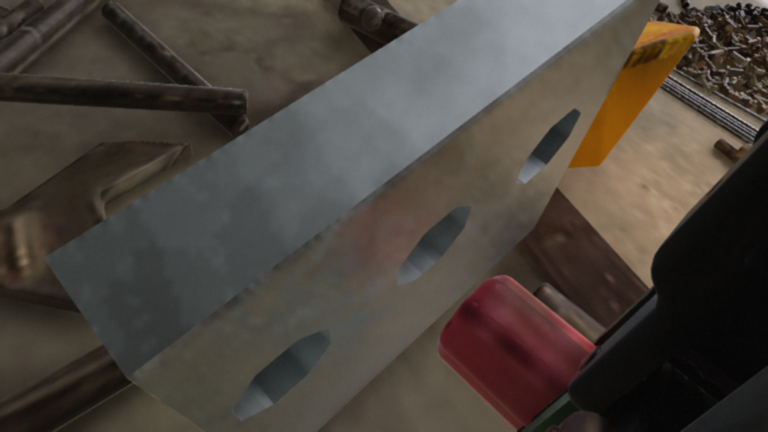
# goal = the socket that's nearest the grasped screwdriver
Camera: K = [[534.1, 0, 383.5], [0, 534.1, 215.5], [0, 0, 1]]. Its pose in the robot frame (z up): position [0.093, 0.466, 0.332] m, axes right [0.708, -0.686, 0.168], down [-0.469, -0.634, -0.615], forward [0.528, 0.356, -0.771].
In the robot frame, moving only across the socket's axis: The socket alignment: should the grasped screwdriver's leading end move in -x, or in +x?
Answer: +x
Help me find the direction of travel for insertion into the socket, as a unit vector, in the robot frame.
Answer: [0.00, 1.00, 0.00]
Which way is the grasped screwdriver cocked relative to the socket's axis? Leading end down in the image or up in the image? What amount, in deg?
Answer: down, 2.3°
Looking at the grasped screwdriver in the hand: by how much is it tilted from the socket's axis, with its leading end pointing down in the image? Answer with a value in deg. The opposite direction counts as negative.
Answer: 2.3
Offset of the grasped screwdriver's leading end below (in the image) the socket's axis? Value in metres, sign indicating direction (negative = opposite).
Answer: 0.0058
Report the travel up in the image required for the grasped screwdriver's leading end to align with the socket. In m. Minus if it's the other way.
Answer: 0.0058
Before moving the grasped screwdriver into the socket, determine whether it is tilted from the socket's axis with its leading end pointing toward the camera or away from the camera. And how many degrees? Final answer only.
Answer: away, 2.2°
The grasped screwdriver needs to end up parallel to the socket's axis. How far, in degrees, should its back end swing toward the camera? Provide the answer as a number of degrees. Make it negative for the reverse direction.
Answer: -2.2
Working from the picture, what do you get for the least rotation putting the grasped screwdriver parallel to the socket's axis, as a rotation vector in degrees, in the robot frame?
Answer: [3, 0, -1]
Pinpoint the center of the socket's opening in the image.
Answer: [434, 246]
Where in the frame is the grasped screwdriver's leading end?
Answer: [465, 309]
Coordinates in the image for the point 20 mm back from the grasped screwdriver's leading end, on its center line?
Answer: [538, 372]
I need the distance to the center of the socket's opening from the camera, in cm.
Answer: 12.6 cm
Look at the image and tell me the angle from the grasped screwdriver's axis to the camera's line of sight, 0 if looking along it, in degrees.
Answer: 79.9°
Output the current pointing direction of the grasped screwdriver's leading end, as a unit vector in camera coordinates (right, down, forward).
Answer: [-0.70, -0.59, 0.39]
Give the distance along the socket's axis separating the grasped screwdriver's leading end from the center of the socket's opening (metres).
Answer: 0.0153 m
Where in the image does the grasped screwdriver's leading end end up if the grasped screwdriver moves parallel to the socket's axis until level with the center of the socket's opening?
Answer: [417, 264]
